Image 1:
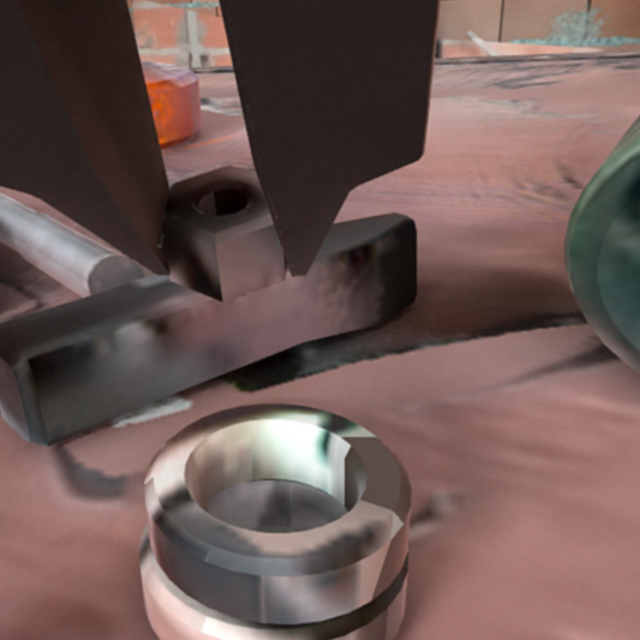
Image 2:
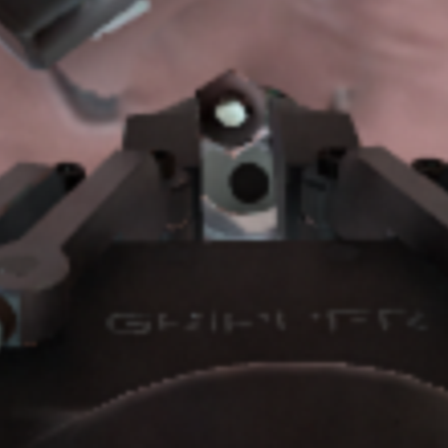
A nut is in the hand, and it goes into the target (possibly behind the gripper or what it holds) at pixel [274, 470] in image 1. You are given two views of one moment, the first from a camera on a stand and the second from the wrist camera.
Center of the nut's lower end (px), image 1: (230, 264)
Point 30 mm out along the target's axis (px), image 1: (267, 281)
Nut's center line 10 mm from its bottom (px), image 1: (222, 197)
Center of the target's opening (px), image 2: (244, 158)
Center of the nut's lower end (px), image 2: (230, 116)
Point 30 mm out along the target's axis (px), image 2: (249, 106)
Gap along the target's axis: 33.9 mm
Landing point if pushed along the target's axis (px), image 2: (226, 174)
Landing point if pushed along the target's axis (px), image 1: (243, 485)

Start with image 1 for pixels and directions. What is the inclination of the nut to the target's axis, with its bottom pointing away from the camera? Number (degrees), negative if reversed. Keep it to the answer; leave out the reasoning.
15.1

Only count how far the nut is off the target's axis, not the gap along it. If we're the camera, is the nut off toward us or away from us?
toward us

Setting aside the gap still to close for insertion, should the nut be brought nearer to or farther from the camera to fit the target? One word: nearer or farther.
farther

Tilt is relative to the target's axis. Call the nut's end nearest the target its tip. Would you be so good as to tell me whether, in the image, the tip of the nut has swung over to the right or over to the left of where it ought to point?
It has swung 2.5° over to the right.

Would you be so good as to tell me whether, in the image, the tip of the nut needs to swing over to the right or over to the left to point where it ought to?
It needs to swing 2.5° over to the left.

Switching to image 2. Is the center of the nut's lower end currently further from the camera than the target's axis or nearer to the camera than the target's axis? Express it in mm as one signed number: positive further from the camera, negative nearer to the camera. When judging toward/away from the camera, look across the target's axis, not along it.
-4.1

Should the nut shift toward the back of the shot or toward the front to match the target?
Toward the back
